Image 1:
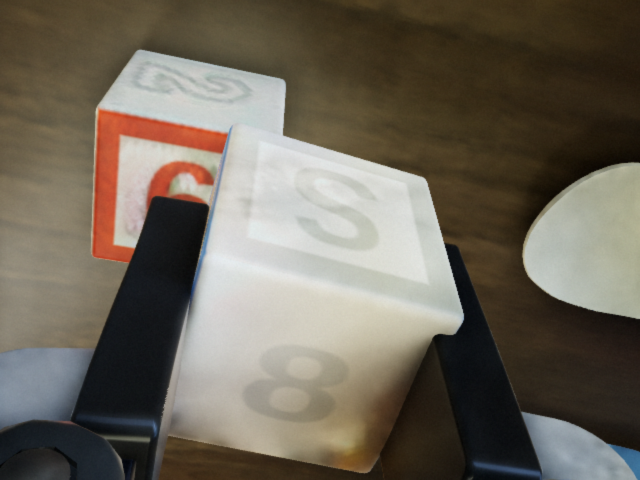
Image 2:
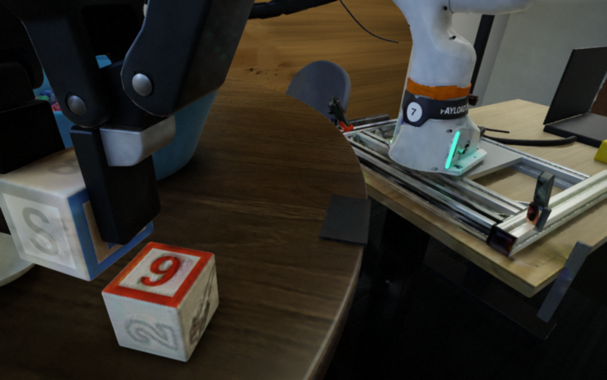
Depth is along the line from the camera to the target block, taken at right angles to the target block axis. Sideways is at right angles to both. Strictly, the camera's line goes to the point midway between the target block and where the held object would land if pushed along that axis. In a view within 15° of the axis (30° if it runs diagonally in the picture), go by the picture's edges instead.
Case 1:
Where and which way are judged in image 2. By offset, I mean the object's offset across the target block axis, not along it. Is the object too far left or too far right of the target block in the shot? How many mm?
Left, 19.0 mm
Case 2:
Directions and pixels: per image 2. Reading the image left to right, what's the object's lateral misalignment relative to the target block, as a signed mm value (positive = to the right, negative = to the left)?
-19.0 mm
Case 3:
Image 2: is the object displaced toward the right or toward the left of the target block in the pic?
toward the left
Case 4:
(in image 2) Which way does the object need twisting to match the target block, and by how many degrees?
Counterclockwise, 6.4°
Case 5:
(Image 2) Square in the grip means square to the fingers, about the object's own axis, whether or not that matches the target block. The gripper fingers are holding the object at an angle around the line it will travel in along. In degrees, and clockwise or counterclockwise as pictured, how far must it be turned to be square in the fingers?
6.2 degrees, counterclockwise
